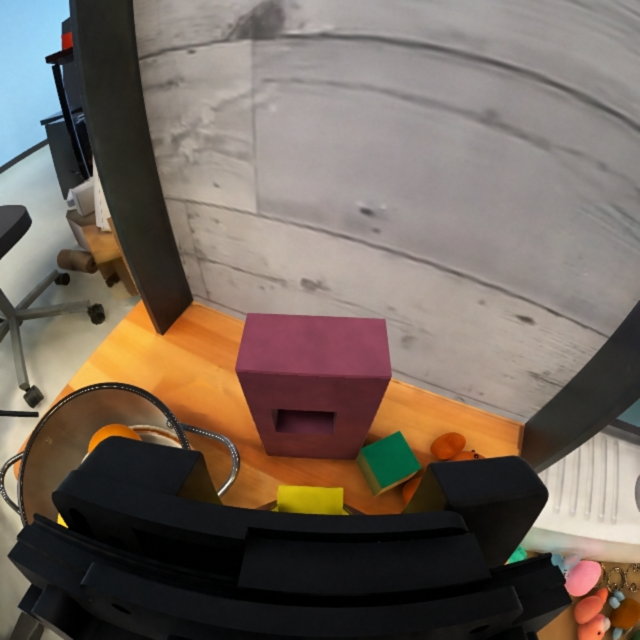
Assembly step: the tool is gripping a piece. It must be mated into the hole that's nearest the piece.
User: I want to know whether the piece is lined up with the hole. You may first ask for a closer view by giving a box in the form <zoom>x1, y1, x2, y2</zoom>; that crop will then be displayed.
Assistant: <zoom>250, 350, 410, 510</zoom>
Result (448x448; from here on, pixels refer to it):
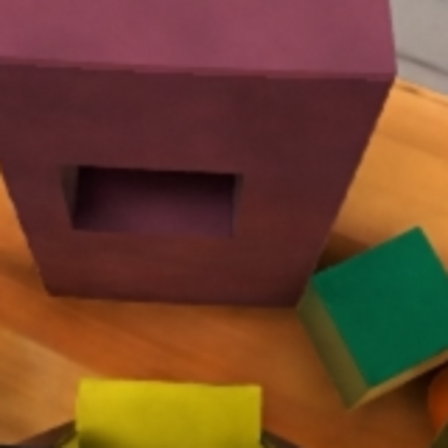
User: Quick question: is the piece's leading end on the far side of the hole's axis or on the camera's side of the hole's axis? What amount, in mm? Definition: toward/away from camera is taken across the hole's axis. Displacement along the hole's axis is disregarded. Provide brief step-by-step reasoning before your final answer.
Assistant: Leading end at (172, 389), hole at (151, 204)
Gap along the axis ≈ 34.7 mm
Pushed straight in, it lands at (180, 211)
Its miss has a component of 4.6 px away from the camera
Scale that way ≈ 1.98 px/mm
Offset = 4.6 / 1.98 = 2.3 mm
Answer: 2.3 mm to the far side
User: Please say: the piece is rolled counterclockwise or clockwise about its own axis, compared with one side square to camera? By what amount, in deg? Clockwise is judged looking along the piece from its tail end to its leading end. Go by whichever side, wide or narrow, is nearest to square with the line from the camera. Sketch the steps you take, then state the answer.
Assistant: Across its leading end, its midline runs from (88, 384) to (256, 391)
Square to the camera, that would run from (87, 383) to (256, 391)
So it's rolled about 2° counterclockwise
Answer: 2° counterclockwise
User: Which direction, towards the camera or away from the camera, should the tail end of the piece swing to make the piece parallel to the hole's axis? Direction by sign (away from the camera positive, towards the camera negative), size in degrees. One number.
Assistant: -6
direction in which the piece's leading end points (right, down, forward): [0.04, -0.83, 0.56]
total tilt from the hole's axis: 6°
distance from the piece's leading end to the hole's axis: 6.0 mm
